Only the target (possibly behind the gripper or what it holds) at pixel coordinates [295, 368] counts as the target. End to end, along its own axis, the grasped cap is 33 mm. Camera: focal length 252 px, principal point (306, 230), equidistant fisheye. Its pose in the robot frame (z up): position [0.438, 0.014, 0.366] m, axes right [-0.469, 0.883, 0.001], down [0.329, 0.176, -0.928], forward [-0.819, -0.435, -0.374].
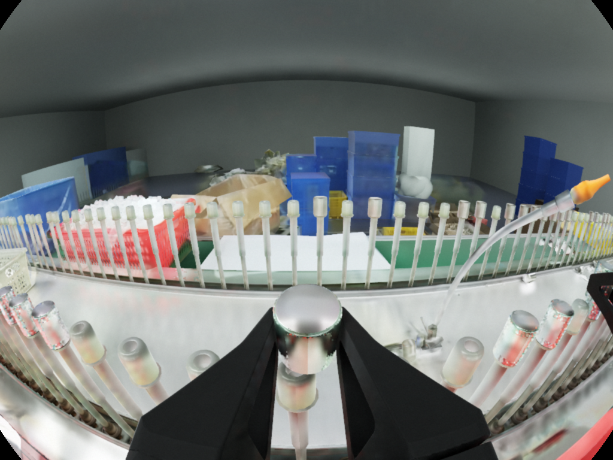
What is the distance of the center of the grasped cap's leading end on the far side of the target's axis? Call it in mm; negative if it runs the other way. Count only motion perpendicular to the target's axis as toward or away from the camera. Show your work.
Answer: Lower end at (307, 349), target at (295, 368)
Gap along the axis ≈ 15.5 mm
Pushed straight on, it lands at (307, 369)
Its miss has a component of 1.1 px toward the camera
Scale that way ≈ 1.54 px/mm
Offset = 1.1 / 1.54 = 0.7 mm
=> -0.7
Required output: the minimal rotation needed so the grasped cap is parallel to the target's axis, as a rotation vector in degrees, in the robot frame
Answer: [6, -10, 0]
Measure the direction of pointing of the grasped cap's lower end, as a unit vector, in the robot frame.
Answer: [-0.18, -0.10, -0.98]
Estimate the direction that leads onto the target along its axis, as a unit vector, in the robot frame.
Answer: [0.00, 0.00, -1.00]
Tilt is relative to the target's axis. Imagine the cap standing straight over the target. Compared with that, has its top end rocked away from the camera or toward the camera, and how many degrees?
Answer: Toward the camera, 12 degrees.
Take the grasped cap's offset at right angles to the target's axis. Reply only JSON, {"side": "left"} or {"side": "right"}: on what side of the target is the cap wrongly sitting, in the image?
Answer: {"side": "right"}
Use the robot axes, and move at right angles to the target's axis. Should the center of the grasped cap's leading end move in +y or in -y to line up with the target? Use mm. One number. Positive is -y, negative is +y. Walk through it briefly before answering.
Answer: Move right ≈ -5.7 mm, along [-0.50, 0.87, 0.00]
Move away from the camera ≈ 0.7 mm, along [-0.87, -0.50, 0.00]
y: -5.7 × 0.87 + 0.7 × -0.5 = -5.3 mm
=> 5.3
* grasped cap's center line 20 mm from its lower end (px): (307, 325)
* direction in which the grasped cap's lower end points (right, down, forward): [0.00, 0.83, 0.56]
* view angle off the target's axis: 37°
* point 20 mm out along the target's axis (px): (294, 342)
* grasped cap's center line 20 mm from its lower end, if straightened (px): (307, 318)
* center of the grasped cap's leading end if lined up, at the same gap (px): (294, 348)
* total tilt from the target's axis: 12°
